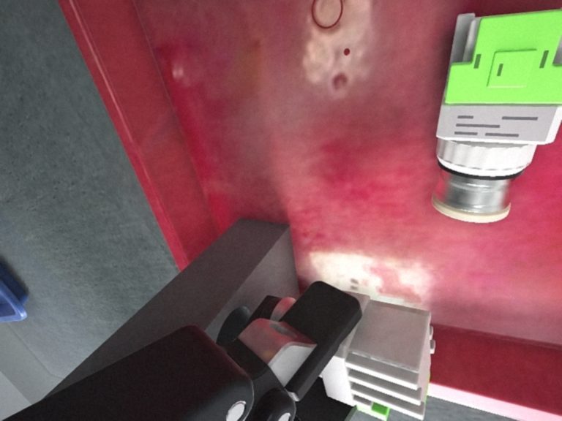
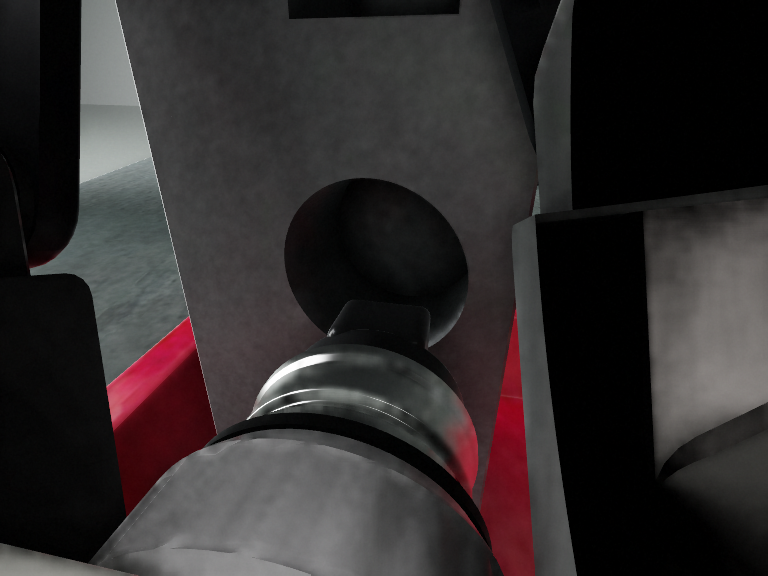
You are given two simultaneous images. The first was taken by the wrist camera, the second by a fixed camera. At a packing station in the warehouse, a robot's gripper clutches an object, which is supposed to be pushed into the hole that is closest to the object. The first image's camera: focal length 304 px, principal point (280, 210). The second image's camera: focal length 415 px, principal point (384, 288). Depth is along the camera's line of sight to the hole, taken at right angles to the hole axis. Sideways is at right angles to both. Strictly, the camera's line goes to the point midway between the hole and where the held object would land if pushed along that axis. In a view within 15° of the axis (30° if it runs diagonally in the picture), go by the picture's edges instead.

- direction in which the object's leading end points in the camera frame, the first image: [-0.84, -0.04, 0.54]
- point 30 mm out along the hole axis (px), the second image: (256, 419)
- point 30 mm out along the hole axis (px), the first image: (294, 359)
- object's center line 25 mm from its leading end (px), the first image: (305, 331)

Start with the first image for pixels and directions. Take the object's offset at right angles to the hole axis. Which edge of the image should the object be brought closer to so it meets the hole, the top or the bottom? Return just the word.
bottom

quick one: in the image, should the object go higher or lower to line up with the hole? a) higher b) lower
b
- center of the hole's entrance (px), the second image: (370, 275)

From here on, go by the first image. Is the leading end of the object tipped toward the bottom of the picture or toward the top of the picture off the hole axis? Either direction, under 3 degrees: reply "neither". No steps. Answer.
neither
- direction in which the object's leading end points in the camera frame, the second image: [0.19, -0.39, 0.90]
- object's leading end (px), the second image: (386, 368)
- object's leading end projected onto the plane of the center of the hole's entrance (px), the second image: (400, 340)

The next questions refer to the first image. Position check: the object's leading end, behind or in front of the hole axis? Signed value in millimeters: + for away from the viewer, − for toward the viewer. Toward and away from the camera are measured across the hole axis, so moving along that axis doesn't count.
+1.7

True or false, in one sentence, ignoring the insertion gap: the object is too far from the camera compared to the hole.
True, it is too far from the camera.
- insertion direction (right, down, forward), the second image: [0.29, -0.43, 0.85]
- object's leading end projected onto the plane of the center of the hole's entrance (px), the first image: (244, 313)
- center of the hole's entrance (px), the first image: (234, 337)

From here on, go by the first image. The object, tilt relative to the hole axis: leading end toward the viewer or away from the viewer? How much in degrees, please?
away, 7 degrees

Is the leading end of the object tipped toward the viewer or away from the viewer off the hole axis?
away
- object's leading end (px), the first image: (257, 317)
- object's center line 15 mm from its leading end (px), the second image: (360, 447)
